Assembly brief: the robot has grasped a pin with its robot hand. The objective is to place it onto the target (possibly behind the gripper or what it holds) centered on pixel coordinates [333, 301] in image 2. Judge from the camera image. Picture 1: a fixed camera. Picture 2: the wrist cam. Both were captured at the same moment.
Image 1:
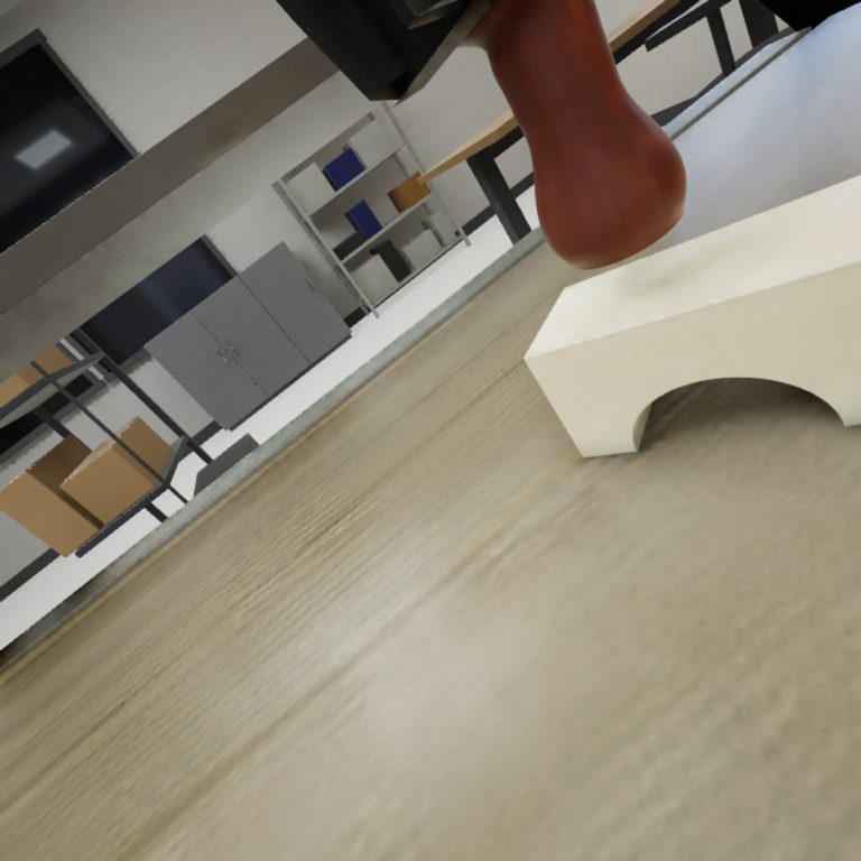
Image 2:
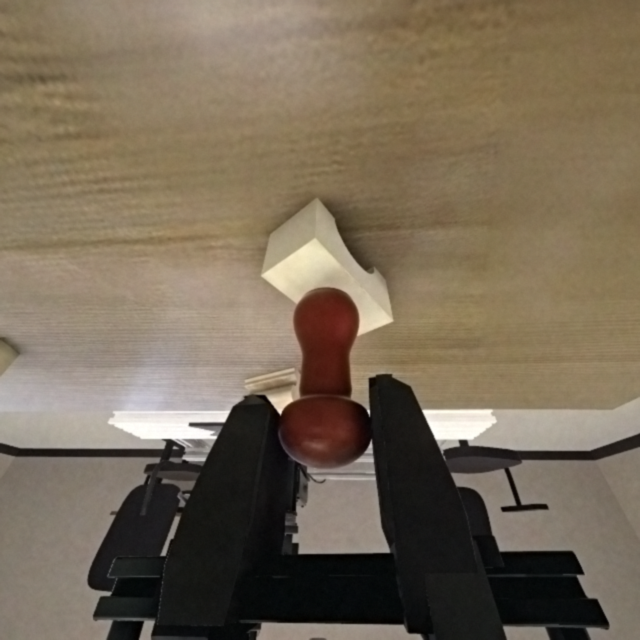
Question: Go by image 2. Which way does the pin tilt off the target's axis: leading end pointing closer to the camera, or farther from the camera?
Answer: Closer

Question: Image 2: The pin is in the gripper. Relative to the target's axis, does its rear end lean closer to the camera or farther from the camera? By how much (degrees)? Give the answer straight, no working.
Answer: 3° farther

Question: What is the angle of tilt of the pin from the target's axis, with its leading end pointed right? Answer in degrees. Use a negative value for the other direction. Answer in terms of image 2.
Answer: 0

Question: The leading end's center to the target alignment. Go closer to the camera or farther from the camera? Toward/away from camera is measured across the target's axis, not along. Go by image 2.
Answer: Farther

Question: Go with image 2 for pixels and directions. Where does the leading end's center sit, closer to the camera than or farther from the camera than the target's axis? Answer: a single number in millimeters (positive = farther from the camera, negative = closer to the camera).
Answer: -8.3
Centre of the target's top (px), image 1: [686, 271]
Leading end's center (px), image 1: [624, 237]
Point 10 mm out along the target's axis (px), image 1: [665, 222]
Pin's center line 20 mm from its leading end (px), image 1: [581, 135]
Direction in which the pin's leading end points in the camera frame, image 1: [0.54, 0.71, 0.45]
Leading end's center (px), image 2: [326, 304]
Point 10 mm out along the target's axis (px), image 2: [333, 318]
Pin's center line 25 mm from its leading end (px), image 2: [325, 360]
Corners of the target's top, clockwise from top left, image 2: [260, 276], [315, 237], [394, 321], [344, 342]
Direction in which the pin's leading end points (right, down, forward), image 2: [0.02, -0.82, 0.58]
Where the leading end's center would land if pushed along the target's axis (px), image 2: [326, 287]
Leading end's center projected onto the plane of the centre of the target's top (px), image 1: [643, 280]
